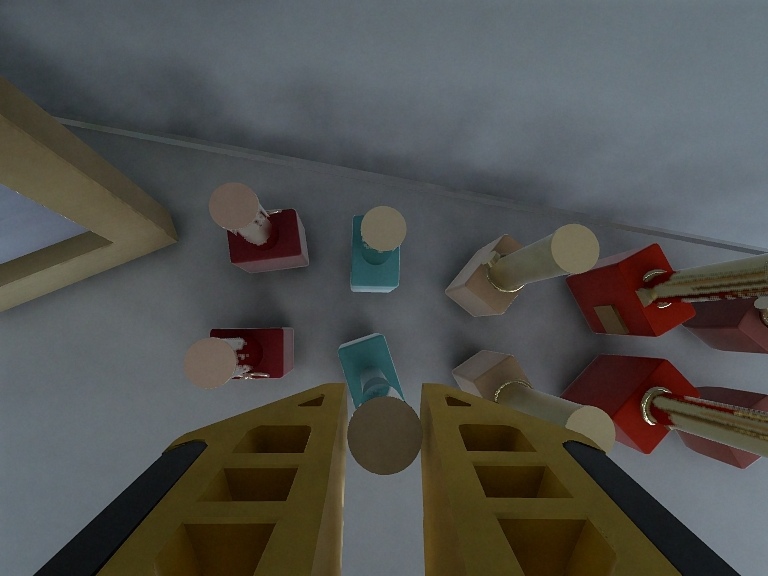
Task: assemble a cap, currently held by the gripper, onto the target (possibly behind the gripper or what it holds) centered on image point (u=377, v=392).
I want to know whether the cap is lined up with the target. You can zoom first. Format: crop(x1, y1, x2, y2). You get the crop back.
crop(330, 350, 440, 460)
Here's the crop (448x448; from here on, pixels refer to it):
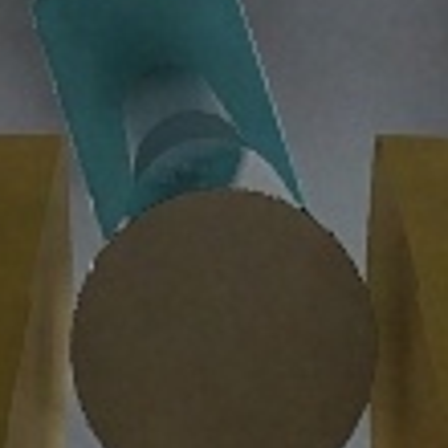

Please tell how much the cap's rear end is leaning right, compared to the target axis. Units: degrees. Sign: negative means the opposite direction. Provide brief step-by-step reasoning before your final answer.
Leading end at [209, 222]
30 mm back along its center line: [217, 292]
If it were straight, that would be at [249, 327]
The difference has a component of 31.5 px left
At about 17.56 px/mm, that's 31.5 / 17.56 = 1.8 mm
Its rear end leans asin(1.8 / 30) = 3° that way, so its leading end points right
=> -3

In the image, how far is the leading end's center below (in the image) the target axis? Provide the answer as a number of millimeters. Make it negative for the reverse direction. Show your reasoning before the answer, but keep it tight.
Leading end at [209, 222], target at [193, 171]
Gap along the axis ≈ 3.3 mm
Pushed straight on, it lands at [206, 214]
Its miss has a component of 43.4 px toward the bottom of the picture
Scale that way ≈ 13.2 px/mm
Offset = 43.4 / 13.2 = 3.3 mm
=> 3.3

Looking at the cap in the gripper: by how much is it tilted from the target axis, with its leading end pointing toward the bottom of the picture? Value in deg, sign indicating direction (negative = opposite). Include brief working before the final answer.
Leading end at [209, 222]
30 mm back along its center line: [217, 292]
If it were straight, that would be at [249, 327]
The difference has a component of 35.1 px toward the top of the picture
At about 18.17 px/mm, that's 35.1 / 18.17 = 1.9 mm
Its rear end leans asin(1.9 / 30) = 4° that way, so its leading end points toward the bottom of the picture
=> 4

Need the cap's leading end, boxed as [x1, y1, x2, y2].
[126, 138, 291, 309]

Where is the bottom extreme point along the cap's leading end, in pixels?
[209, 309]

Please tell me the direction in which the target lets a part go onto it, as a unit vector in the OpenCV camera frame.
[-0.08, 0.10, 0.99]

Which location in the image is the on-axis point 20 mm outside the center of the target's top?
[213, 222]

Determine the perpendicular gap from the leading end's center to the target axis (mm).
3.4
